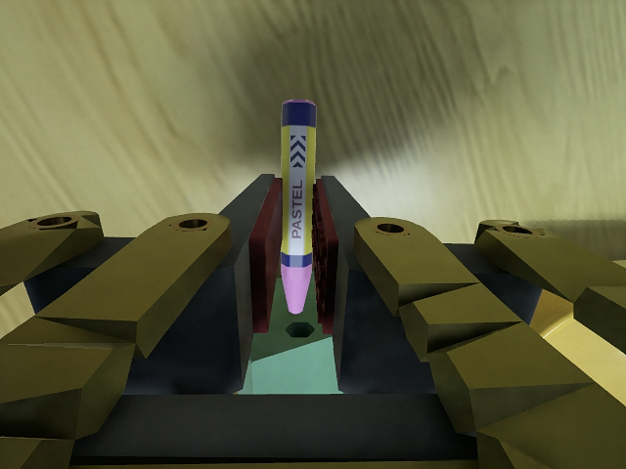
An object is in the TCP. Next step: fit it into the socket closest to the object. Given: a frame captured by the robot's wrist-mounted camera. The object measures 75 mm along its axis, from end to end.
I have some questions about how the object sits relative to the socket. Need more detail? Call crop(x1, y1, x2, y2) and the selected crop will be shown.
crop(180, 210, 400, 430)
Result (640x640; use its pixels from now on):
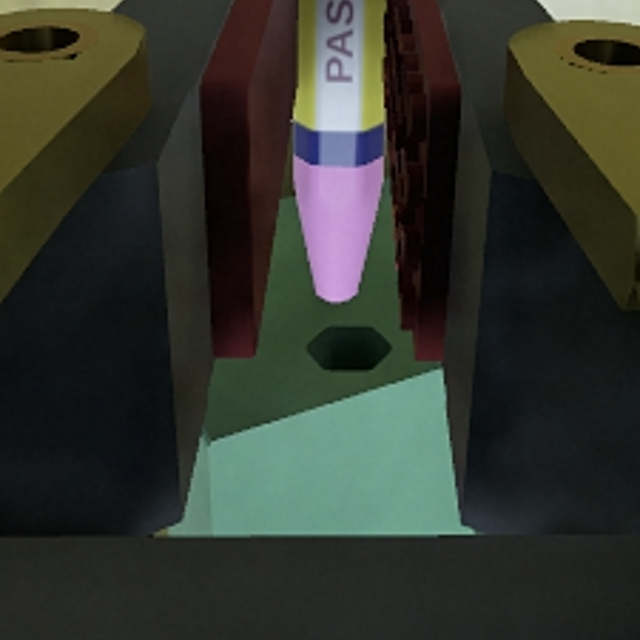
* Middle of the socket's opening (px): (348, 347)
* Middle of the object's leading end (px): (336, 295)
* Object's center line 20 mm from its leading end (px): (338, 149)
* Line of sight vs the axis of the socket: 56°
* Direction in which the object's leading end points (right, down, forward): [-0.03, 0.98, 0.21]
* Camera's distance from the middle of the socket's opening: 13.4 cm
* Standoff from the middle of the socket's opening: 12.4 mm
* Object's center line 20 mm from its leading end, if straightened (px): (336, 153)
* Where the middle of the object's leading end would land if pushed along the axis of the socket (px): (336, 377)
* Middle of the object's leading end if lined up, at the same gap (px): (349, 269)

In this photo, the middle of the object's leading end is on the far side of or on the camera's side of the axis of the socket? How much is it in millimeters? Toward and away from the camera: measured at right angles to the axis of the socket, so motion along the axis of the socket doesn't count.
7.0 mm to the camera's side

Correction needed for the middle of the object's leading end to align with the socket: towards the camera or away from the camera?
Away

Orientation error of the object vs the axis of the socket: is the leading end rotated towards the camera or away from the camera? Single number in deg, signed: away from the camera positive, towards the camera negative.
-4

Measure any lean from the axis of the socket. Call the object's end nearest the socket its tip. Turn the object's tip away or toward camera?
away
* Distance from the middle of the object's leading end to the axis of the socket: 7.2 mm
